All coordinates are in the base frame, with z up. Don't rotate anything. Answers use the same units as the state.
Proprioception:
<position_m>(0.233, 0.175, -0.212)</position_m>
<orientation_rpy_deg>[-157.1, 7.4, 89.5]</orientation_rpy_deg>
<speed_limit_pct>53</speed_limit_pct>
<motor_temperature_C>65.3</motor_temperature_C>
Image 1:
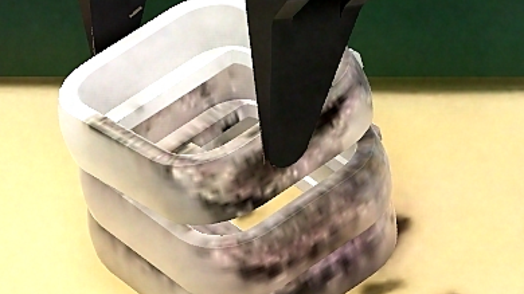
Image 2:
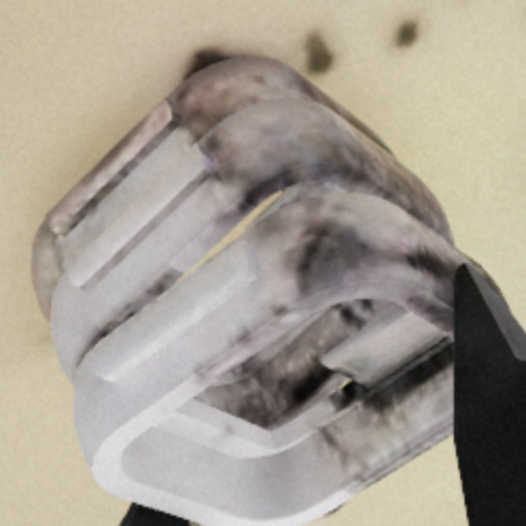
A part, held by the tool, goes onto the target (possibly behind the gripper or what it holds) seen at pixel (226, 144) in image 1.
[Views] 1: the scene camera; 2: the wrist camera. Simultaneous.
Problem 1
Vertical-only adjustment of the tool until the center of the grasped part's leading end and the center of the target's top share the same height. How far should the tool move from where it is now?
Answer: (0.000, 0.000, -0.004)
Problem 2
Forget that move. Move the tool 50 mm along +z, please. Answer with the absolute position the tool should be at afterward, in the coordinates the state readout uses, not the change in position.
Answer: (0.233, 0.175, -0.162)
